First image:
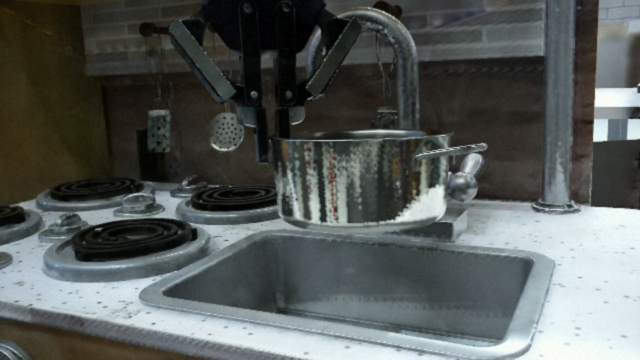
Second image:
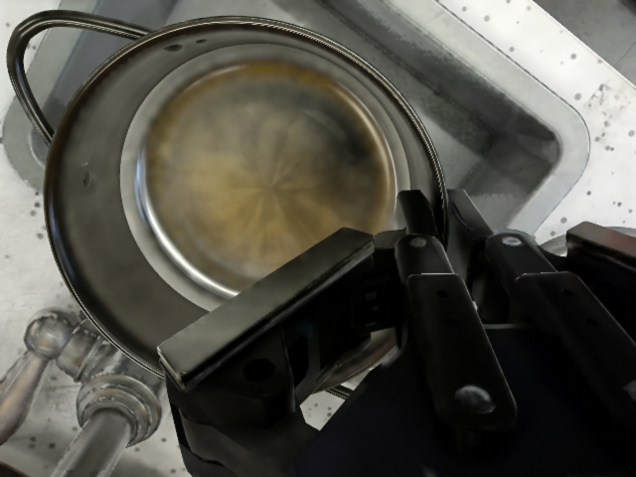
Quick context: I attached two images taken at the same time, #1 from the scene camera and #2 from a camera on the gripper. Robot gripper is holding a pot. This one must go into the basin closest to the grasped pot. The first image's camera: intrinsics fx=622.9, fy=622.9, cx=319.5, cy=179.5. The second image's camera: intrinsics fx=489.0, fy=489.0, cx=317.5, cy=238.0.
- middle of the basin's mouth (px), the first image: (354, 275)
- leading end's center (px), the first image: (361, 220)
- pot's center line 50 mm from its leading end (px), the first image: (360, 150)
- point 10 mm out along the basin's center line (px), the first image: (353, 261)
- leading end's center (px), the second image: (268, 188)
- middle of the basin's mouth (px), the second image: (294, 148)
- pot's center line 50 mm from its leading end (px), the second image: (250, 224)
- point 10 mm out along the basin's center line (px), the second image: (293, 150)
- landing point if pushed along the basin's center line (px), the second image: (276, 174)
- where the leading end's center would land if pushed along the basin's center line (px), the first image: (363, 268)

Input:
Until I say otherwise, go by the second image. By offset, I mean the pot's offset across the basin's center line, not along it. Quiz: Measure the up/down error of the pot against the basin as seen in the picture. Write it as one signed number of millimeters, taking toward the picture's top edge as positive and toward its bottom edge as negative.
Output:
-13.3 mm

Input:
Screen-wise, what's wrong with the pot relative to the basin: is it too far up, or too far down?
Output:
It's too far down on the screen.

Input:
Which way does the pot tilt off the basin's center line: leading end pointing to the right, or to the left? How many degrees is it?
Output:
right, 1°

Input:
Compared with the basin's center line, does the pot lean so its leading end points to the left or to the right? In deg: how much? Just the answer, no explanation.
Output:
right, 1°

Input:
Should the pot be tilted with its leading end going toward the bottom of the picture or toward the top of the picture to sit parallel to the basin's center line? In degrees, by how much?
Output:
down, 4°

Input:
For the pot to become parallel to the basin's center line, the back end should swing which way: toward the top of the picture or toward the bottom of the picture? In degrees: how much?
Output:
up, 4°
